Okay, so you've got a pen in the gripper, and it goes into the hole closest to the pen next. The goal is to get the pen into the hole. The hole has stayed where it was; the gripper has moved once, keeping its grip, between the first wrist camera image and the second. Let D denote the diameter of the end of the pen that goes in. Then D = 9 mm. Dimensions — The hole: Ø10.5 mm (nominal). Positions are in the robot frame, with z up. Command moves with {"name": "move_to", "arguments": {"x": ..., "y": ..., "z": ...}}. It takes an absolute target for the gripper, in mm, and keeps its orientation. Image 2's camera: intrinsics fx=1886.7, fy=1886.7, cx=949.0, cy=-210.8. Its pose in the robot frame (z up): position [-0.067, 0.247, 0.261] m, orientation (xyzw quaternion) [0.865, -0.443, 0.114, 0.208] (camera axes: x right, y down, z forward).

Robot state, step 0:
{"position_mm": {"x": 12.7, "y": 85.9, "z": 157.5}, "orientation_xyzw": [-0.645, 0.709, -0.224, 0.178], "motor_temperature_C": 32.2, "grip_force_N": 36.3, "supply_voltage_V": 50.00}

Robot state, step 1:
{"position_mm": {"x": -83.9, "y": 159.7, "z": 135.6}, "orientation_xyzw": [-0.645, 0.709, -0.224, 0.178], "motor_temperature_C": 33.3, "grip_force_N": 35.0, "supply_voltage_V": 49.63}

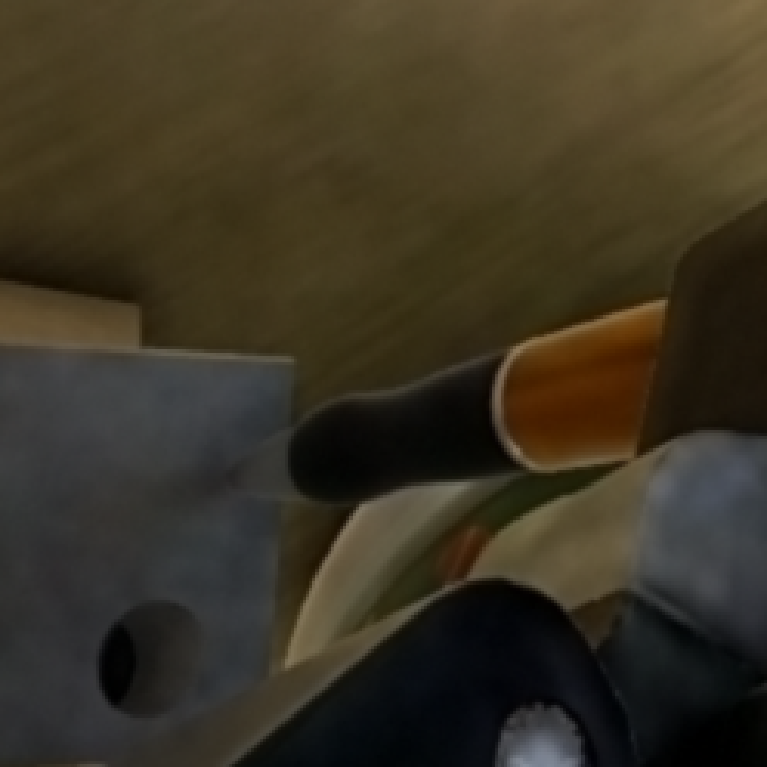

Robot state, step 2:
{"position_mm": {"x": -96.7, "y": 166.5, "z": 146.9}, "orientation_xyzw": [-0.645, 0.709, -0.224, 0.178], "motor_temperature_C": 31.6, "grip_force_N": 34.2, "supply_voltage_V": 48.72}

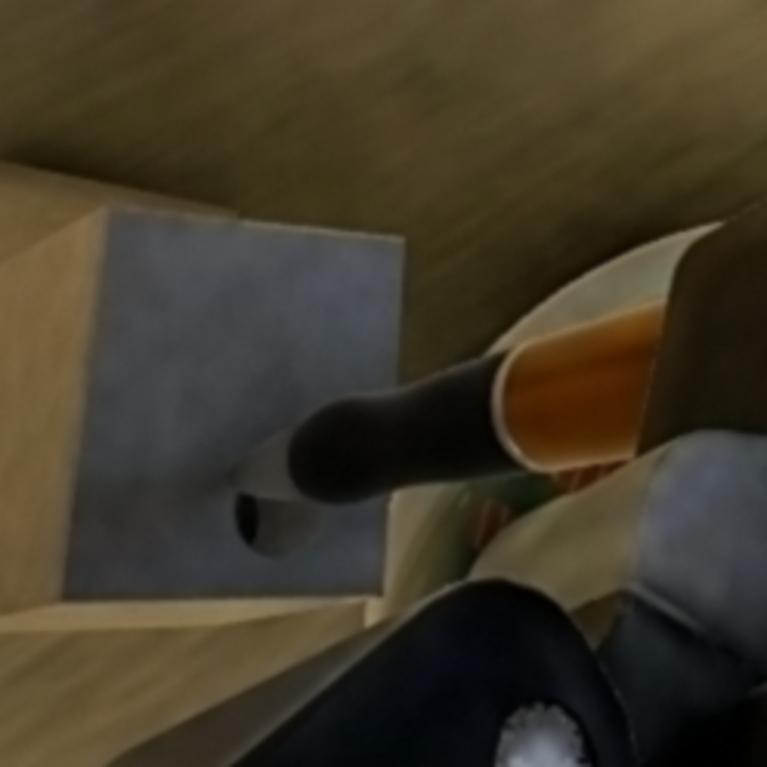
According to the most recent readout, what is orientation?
[-0.645, 0.709, -0.224, 0.178]

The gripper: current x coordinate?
-96.7

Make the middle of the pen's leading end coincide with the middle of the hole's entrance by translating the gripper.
{"name": "move_to", "arguments": {"x": -97.7, "y": 160.3, "z": 146.8}}
